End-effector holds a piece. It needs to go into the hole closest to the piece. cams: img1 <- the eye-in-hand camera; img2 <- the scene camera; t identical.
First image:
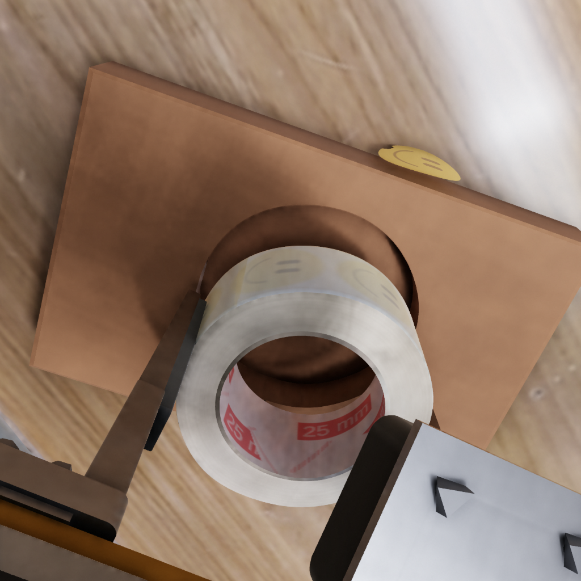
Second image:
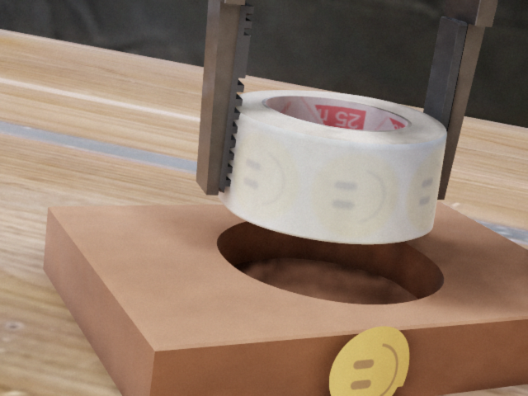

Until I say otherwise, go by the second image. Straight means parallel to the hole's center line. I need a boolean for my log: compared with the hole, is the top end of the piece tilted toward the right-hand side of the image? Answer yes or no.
no

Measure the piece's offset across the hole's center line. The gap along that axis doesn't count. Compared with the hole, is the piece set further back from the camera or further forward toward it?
Further back

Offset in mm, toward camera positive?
-3.2 mm

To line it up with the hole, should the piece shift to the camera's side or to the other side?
the camera's side

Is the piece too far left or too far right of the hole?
left

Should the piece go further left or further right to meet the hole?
right

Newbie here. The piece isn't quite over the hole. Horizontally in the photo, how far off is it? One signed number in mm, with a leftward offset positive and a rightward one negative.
+4.1 mm
